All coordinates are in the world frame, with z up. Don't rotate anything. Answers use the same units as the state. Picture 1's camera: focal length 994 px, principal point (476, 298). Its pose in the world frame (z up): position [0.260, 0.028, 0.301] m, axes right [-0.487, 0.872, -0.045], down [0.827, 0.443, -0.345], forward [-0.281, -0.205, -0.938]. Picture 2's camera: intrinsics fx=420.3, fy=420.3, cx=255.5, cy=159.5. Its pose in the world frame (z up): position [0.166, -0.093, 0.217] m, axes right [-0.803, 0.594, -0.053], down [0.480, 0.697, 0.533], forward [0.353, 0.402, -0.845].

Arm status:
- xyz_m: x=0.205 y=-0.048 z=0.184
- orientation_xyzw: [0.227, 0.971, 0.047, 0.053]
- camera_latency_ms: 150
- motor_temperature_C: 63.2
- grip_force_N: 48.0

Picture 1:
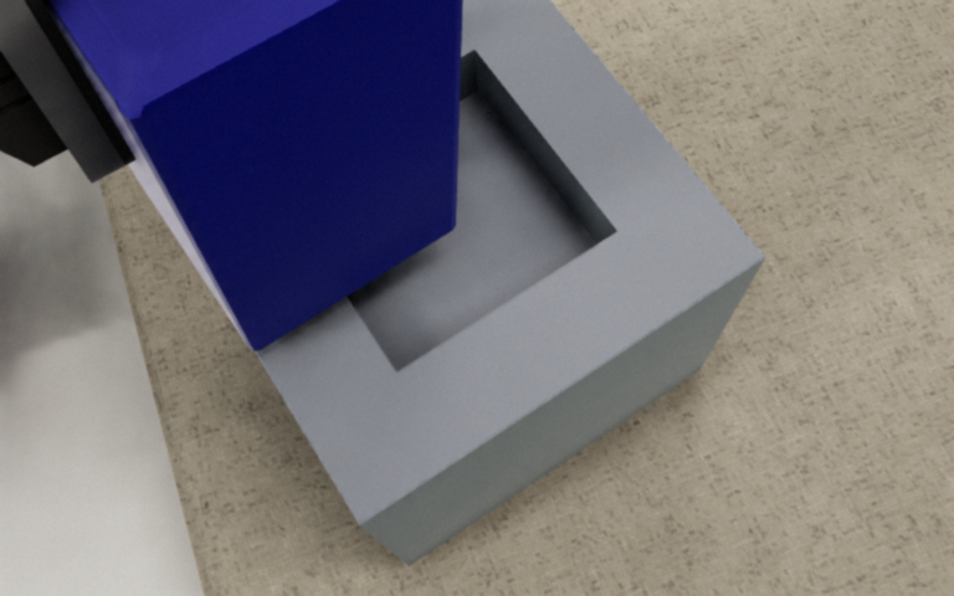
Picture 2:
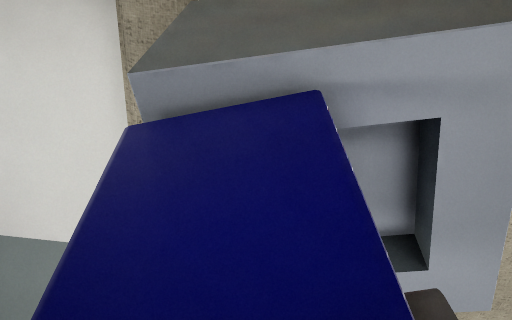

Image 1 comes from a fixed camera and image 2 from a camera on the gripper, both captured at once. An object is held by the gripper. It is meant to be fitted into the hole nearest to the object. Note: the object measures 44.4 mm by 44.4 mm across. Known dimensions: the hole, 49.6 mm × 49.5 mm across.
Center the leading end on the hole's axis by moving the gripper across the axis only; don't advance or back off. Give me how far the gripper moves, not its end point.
x=-0.014 y=0.023 z=0.000
